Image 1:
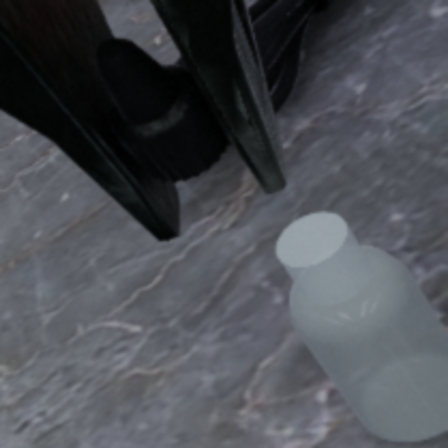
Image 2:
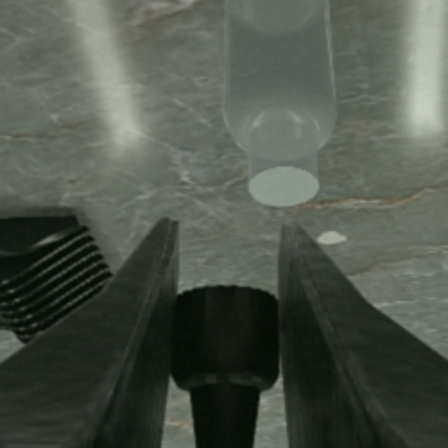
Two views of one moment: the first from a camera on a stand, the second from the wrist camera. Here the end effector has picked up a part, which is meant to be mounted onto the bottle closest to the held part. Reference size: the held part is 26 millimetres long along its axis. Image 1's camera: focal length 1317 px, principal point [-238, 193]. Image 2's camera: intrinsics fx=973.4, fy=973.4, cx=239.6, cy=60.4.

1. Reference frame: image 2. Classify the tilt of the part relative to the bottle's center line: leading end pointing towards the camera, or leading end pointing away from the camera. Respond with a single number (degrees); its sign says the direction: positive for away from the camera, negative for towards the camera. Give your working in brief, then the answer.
If it were straight, the part would be seen about 62° from end-on
It's seen about 74° from end-on
Its tail end leans 74 - 62 = 12° away from the camera, so its leading end points towards the camera
So: -12
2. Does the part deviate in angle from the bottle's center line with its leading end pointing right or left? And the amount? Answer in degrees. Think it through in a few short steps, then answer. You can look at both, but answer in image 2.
Leading end at [225, 300]
10 mm back along its center line: [225, 371]
If it were straight, that would be at [225, 366]
The difference has a component of 0.3 px left
At about 7.17 px/mm, that's 0.3 / 7.17 = 0.0 mm
Its tail end leans asin(0.0 / 10) = 0° that way
So: 0°
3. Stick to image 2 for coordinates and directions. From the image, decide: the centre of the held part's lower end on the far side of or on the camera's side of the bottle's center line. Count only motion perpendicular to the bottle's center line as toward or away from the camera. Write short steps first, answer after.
Image 2: leading end at [225, 300], bottle at [283, 187]
Image 1: leading end at [186, 142], bottle at [310, 239]
Let g be the gap along the axis, d the offset away from image 2's camera, and s the offset to the right in image 2
s ≈ -9.2 mm
In image 2 it looks 16.1 mm out along the axis: 0.83 g + 0.56 d + 0.02 s = 16.1
In image 1 it looks 22.7 mm out along the axis: 0.75 g - 0.64 d - 0.15 s = 22.7
Solving: g = 23.5 mm, d = -5.8 mm
So: Camera's side
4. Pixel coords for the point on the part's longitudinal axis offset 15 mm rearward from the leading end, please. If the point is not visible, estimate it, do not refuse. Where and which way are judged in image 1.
[142, 89]
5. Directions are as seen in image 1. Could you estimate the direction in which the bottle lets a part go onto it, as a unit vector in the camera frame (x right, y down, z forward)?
[0.61, 0.66, 0.43]
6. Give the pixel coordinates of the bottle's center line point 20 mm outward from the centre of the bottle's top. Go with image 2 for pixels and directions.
[287, 297]
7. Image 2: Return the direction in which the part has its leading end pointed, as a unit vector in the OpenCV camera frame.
[0.00, -0.86, 0.50]
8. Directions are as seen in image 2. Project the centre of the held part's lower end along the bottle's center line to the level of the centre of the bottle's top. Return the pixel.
[227, 168]
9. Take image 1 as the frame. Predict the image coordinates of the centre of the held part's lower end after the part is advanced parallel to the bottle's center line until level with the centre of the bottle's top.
[252, 237]
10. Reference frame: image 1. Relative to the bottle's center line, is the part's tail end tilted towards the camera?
Yes
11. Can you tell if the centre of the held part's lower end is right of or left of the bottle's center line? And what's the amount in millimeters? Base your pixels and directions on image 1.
7.4 mm left
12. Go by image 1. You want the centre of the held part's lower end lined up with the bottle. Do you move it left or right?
Right
